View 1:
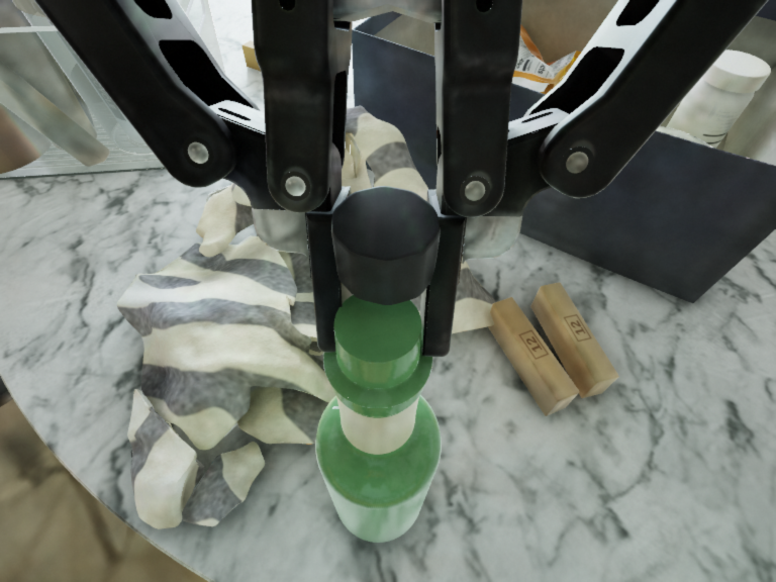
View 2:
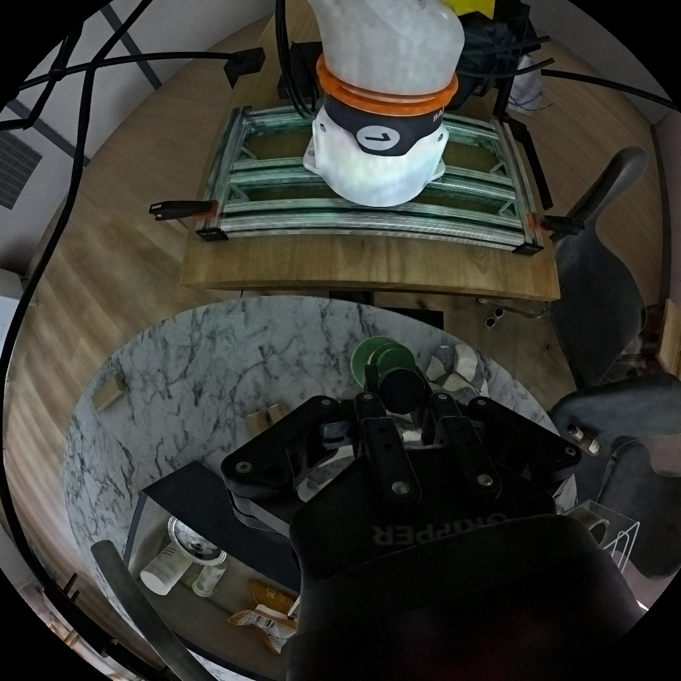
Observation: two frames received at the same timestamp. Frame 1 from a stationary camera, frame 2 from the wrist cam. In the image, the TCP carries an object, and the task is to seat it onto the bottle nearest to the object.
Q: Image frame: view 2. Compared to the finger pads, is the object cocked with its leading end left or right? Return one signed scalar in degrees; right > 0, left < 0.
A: 1.2
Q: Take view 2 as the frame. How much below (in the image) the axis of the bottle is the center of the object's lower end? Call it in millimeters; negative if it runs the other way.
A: 11.3
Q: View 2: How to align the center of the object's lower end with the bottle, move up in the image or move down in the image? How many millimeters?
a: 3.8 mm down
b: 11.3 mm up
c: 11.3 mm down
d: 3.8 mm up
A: b
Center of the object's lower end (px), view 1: (385, 266)
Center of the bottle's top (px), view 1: (378, 322)
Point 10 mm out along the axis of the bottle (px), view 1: (378, 297)
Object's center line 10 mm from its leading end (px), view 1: (386, 235)
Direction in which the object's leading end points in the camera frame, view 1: [-0.02, 0.61, 0.79]
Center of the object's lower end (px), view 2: (397, 388)
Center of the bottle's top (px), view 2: (397, 366)
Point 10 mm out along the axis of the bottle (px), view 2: (401, 367)
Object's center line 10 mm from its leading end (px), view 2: (400, 391)
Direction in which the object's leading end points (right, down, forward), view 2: [0.02, 0.05, 1.00]
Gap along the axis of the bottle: 6.3 mm
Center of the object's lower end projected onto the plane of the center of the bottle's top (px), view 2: (395, 387)
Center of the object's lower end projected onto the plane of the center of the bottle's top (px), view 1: (385, 283)
